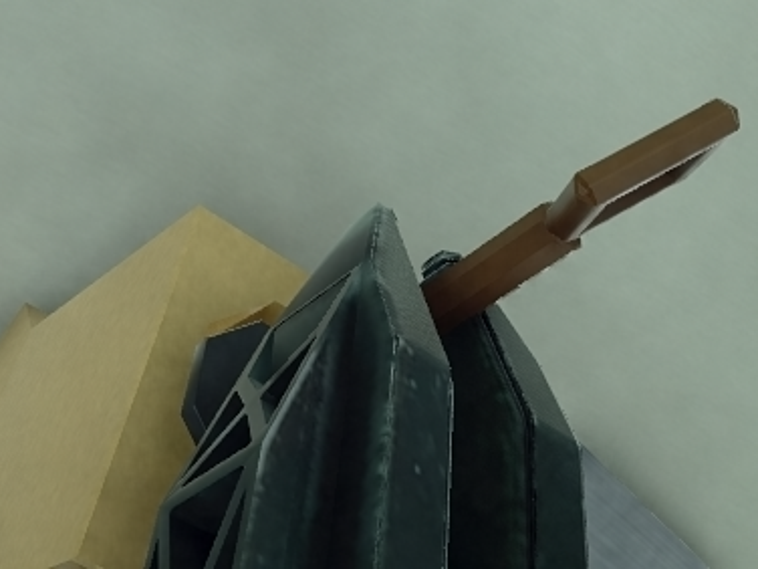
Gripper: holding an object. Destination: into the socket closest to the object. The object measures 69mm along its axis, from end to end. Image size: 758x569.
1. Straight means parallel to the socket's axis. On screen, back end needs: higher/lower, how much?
Lower, 7°
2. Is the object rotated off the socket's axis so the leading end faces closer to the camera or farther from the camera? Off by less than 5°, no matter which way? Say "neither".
Closer
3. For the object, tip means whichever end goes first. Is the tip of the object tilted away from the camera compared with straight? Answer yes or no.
no
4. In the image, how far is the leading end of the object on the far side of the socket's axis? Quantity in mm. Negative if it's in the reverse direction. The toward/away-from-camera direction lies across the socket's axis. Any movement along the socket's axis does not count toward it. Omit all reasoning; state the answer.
-9.5
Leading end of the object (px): (265, 425)
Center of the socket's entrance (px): (285, 415)
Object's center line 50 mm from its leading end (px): (571, 219)
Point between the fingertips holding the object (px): (432, 246)
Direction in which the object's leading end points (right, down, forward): [-0.62, 0.57, 0.54]
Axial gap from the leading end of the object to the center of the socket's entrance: 7.6 mm
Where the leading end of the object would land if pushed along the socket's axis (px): (232, 440)
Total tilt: 11°
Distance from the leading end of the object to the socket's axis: 9.5 mm
